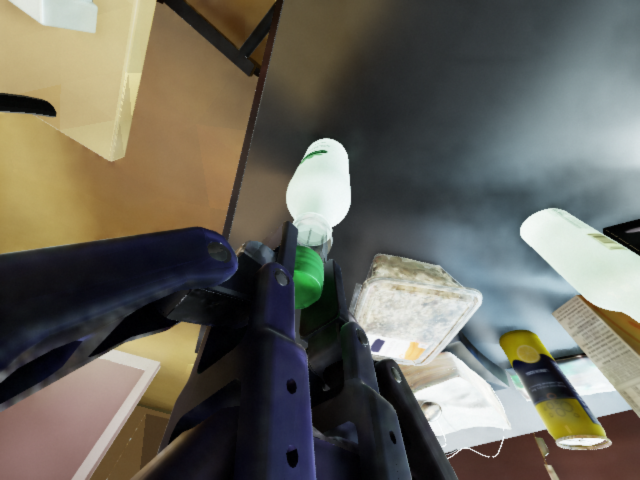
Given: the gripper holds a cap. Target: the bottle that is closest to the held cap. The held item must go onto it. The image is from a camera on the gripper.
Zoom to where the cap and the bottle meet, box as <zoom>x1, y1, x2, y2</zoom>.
<zoom>240, 210, 340, 310</zoom>
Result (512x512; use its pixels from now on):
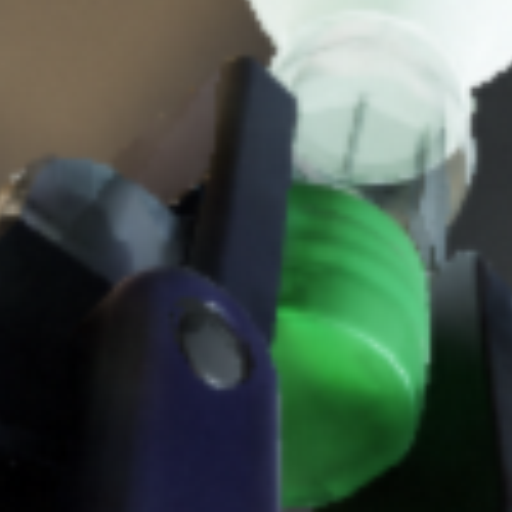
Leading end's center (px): (293, 281)
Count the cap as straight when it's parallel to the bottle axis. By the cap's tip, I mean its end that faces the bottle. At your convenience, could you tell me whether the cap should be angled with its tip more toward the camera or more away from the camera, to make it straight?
Toward
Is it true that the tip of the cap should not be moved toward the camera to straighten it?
No
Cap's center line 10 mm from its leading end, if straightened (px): (273, 357)
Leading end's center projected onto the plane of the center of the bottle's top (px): (300, 253)
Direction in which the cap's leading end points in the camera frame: [0.01, -0.56, 0.83]
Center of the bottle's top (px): (336, 256)
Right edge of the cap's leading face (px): (423, 305)
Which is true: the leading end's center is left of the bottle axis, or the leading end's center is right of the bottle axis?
Left
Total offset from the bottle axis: 3.6 mm
